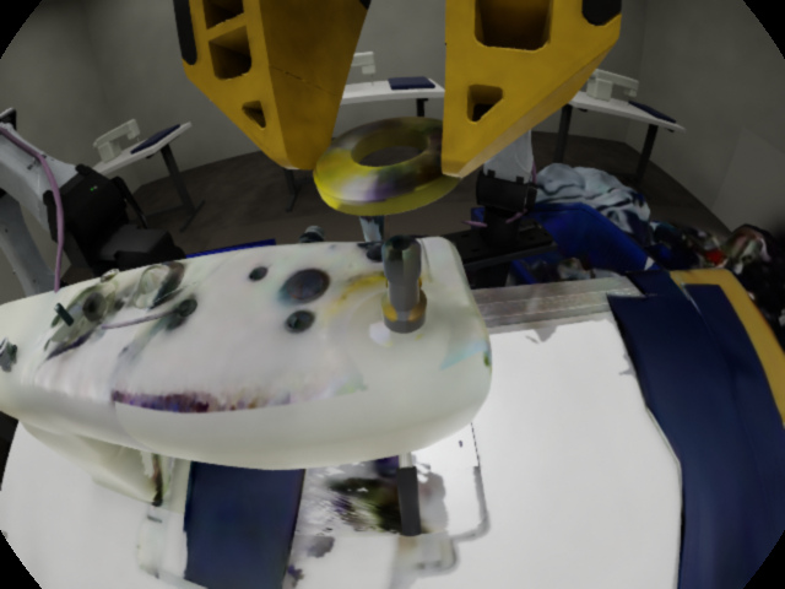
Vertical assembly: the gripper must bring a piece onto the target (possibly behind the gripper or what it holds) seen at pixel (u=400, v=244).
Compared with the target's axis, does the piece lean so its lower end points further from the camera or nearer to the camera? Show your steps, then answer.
Lower end at [394, 165]
10 mm back along its center line: [387, 128]
If it were straight, that would be at [391, 125]
The difference has a component of 2.1 px nearer to the camera
At about 1.23 px/mm, that's 2.1 / 1.23 = 1.7 mm
Its top leans asin(1.7 / 10) = 10° that way, so its lower end points further from the camera
Answer: Further

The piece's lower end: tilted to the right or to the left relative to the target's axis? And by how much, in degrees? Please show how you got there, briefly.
Lower end at [394, 165]
10 mm back along its center line: [387, 128]
If it were straight, that would be at [391, 125]
The difference has a component of 3.5 px to the left
At about 4.64 px/mm, that's 3.5 / 4.64 = 0.8 mm
Its top leans asin(0.8 / 10) = 5° that way, so its lower end points to the right
Answer: Right, 5 degrees
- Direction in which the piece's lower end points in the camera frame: [0.14, 0.55, 0.83]
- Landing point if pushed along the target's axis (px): [399, 244]
